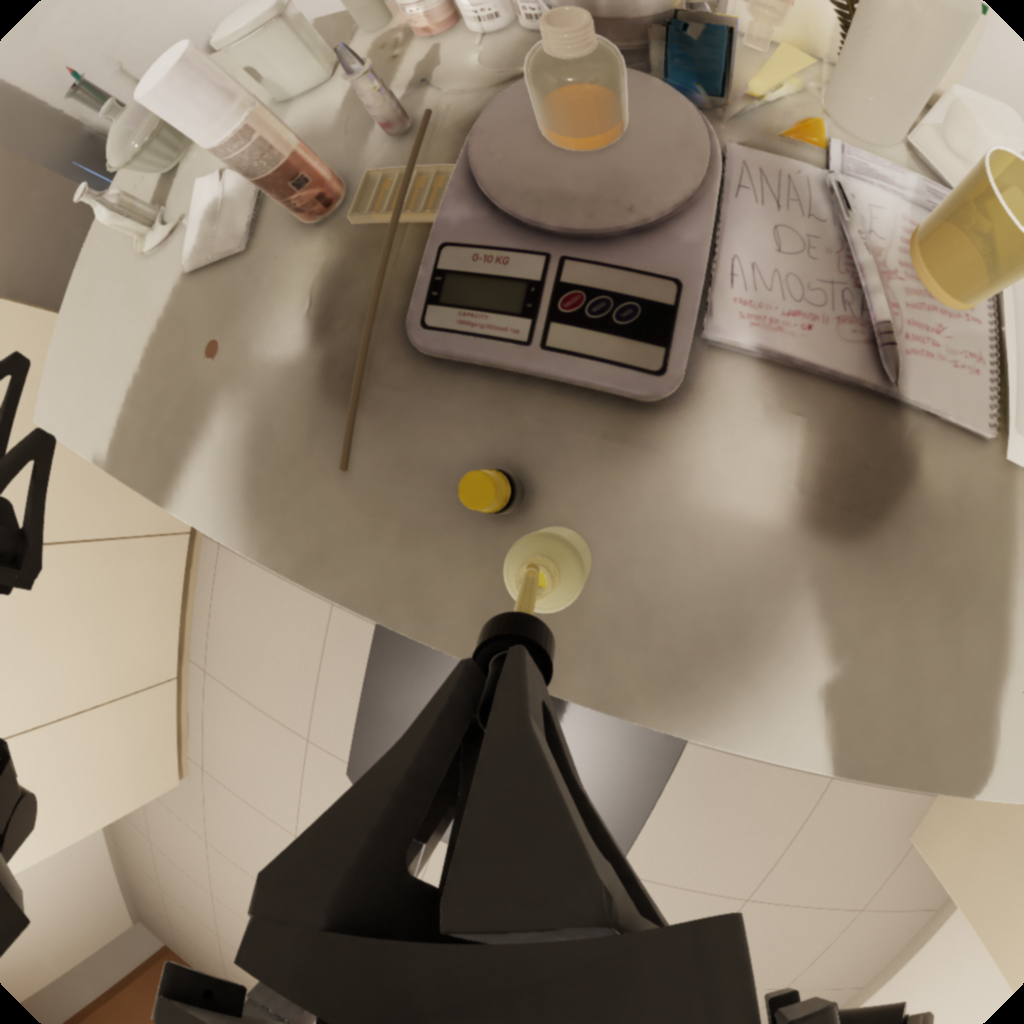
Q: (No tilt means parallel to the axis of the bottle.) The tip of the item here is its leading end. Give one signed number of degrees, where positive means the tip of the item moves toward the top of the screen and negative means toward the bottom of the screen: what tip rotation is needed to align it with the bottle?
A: -14.6
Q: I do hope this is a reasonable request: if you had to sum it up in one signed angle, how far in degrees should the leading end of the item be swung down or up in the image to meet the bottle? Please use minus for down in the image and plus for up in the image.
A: -14.6°
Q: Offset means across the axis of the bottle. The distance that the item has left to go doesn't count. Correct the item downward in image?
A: Yes
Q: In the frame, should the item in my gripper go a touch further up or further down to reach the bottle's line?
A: down
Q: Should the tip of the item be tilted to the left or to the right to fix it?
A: The tip should be tilted to the right.
